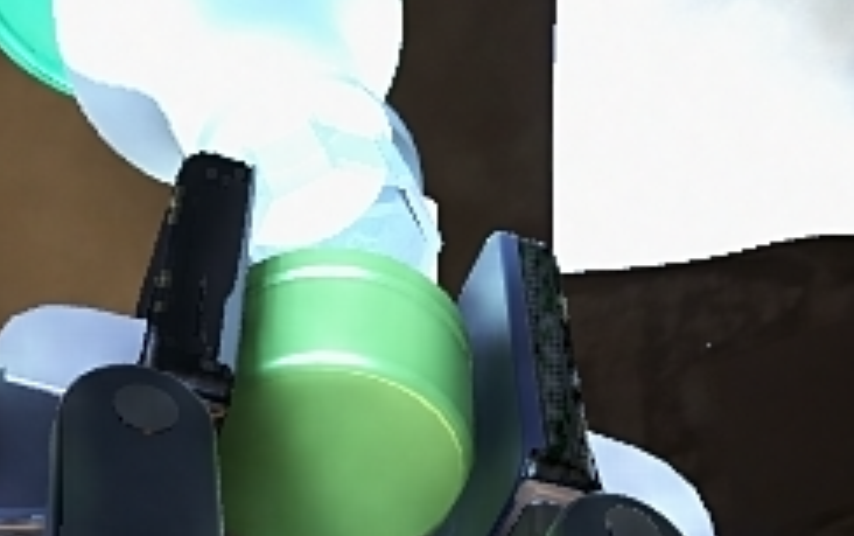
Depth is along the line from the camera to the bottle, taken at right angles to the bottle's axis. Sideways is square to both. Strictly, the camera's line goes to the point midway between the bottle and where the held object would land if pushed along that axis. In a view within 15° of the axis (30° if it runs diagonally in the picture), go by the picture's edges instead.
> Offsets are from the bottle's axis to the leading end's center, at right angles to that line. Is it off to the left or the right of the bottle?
left
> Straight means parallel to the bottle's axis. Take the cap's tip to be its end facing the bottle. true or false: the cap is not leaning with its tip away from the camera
true
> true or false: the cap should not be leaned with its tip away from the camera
false
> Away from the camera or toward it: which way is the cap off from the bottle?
away
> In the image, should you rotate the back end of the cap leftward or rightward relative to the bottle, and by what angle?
Rightward, 17°
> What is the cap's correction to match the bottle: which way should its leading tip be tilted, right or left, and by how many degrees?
Left, 17 degrees
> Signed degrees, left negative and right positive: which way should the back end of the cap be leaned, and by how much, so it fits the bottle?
+17°
